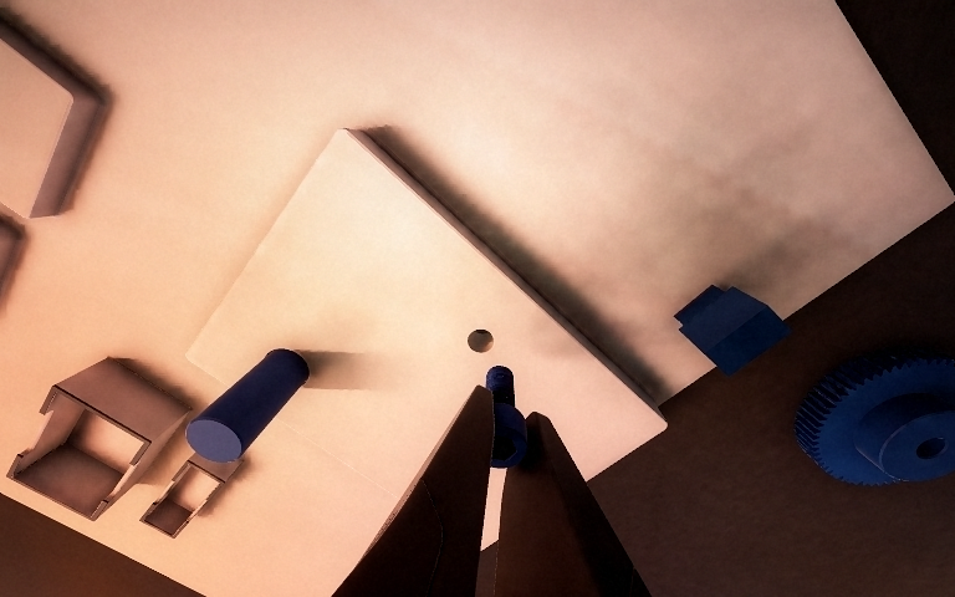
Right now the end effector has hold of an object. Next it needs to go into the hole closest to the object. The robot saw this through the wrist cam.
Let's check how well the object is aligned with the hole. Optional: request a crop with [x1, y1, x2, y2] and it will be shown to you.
[390, 260, 580, 450]
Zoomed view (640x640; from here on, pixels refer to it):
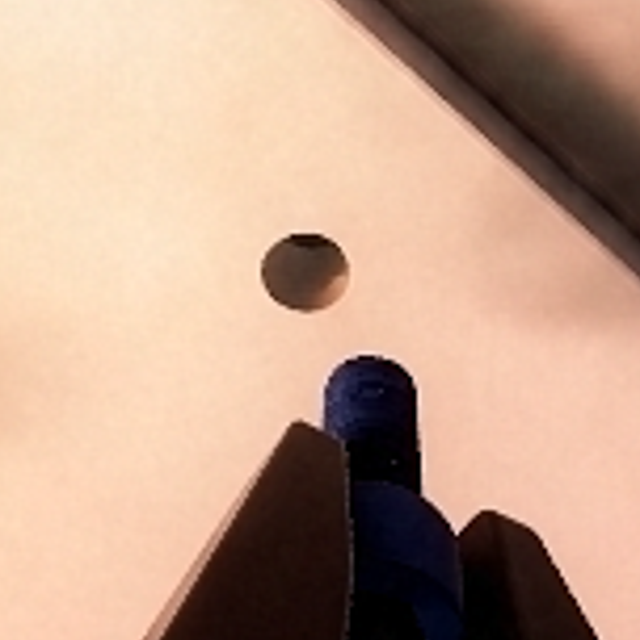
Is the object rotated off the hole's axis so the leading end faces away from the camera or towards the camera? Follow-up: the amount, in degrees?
away, 1°
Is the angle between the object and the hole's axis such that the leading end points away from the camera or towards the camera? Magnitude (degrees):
away, 1°
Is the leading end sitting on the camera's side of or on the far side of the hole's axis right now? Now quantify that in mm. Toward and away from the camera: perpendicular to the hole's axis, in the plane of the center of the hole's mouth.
far side, 1.8 mm
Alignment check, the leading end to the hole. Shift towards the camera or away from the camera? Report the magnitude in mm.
towards, 1.8 mm
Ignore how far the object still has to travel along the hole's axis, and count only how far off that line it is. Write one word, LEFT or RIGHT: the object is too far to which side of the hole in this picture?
RIGHT
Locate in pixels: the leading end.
(370, 390)
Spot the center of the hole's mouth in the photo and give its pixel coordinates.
(306, 273)
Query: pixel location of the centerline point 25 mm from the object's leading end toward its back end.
(370, 596)
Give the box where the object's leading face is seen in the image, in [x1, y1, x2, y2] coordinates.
[324, 351, 416, 428]
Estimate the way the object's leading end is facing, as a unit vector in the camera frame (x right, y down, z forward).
[0.06, -0.36, 0.93]
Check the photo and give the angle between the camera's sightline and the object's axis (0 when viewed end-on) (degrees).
34°
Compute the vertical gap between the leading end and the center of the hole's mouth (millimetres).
17.6 mm
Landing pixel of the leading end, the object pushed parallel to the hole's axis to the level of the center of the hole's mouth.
(368, 291)
